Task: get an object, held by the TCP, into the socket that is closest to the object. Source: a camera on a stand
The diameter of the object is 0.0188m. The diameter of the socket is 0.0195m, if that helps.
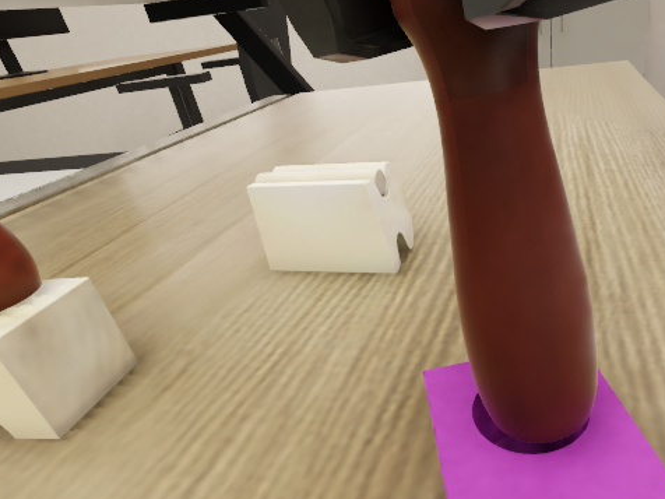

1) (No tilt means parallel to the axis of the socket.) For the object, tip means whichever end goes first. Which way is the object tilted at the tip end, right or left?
Right

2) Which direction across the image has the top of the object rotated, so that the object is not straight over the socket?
Left

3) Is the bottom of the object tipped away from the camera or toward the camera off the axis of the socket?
away

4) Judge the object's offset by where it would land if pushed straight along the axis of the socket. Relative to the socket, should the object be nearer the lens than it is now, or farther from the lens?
Farther

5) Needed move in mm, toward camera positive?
-1 mm

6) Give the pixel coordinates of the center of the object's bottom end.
(540, 404)

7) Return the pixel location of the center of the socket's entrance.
(530, 407)

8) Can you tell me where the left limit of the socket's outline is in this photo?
(472, 407)

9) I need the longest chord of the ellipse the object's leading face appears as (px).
105 px

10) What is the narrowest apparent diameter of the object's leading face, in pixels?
77 px

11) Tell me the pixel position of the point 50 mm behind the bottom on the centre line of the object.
(483, 74)

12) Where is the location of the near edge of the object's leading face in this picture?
(543, 446)

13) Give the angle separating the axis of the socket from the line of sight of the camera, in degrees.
45°

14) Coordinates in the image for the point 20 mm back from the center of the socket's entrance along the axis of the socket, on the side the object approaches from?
(525, 306)

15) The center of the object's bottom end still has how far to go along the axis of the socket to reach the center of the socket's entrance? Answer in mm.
2 mm

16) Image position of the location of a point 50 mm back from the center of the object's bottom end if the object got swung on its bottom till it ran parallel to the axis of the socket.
(529, 65)
